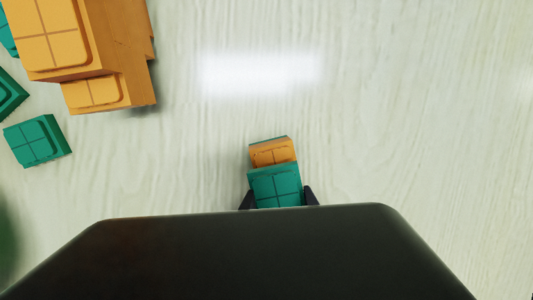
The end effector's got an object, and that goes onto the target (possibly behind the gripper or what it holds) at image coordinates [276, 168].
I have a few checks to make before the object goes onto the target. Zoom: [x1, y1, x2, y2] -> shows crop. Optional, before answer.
[230, 130, 340, 240]
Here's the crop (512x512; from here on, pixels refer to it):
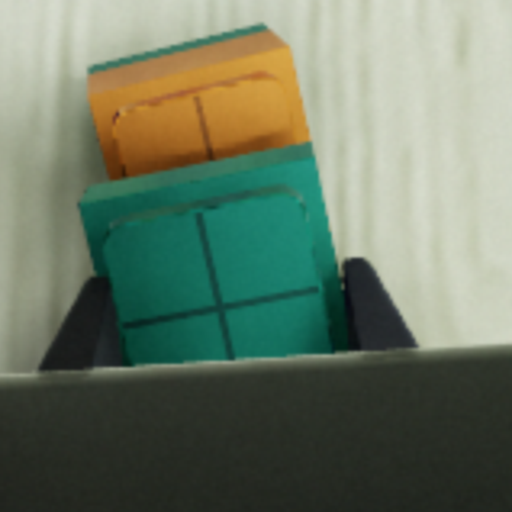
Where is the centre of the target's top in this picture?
[216, 178]
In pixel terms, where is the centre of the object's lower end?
[222, 272]
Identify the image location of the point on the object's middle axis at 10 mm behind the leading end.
[220, 296]
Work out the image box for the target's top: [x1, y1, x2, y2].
[107, 70, 321, 282]
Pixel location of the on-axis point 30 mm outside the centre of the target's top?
[240, 237]
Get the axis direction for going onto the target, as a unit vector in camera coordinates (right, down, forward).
[-0.07, -0.18, 0.98]
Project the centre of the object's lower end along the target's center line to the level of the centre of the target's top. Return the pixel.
[211, 239]
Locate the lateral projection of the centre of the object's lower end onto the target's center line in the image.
[227, 205]
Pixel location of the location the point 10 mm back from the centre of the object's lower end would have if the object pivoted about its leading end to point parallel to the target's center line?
[230, 296]
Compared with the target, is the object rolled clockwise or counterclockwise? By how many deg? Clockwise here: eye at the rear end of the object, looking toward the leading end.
Clockwise, 1 degree
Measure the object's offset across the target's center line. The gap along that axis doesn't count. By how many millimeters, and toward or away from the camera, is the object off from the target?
8.9 mm away from the camera.
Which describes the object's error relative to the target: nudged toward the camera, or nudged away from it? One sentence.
It's nudged away from the camera.
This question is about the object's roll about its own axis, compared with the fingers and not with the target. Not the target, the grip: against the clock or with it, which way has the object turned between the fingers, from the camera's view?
against
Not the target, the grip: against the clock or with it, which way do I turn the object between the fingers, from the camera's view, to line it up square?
with
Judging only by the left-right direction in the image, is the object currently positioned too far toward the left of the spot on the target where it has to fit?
Yes
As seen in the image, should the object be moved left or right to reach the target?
Right
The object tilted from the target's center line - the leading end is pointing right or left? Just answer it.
Right
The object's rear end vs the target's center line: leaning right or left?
Left
